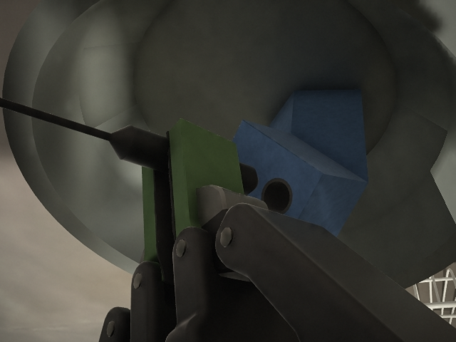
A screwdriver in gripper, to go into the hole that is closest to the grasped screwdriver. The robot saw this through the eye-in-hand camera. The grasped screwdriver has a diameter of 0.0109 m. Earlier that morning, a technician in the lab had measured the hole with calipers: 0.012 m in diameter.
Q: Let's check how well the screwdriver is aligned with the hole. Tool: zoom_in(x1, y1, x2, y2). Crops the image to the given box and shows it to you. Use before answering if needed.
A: zoom_in(220, 140, 320, 240)
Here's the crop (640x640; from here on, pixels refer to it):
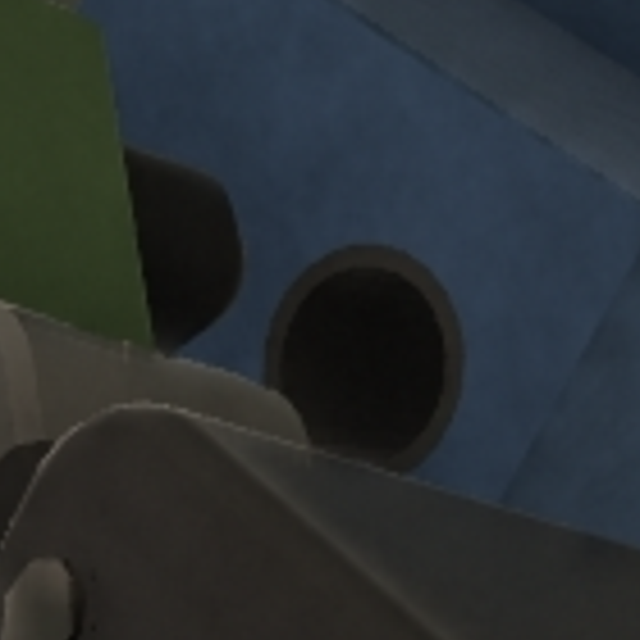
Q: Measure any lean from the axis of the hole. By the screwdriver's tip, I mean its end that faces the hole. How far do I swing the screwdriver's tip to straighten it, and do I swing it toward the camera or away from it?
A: 14°, away from the camera
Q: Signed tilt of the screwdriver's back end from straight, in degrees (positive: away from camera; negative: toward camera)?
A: +14°
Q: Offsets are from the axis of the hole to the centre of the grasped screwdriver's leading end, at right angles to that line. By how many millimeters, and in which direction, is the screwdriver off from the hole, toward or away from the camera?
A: 1 mm toward the camera
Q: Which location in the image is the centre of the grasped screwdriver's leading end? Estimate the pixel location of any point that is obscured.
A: (211, 275)
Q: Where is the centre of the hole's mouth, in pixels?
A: (361, 365)
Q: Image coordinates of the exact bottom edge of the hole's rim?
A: (348, 465)
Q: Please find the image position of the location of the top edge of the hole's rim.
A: (374, 265)
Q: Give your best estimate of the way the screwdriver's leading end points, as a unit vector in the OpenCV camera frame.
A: [0.80, 0.26, 0.55]
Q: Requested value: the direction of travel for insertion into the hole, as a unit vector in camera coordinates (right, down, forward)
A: [0.66, 0.11, 0.75]
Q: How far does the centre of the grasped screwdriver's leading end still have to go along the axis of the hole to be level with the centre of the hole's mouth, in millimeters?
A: 16 mm
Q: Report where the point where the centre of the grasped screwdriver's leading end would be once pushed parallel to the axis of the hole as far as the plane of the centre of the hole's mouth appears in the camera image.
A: (381, 299)
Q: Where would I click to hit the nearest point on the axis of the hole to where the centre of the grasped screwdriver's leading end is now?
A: (190, 345)
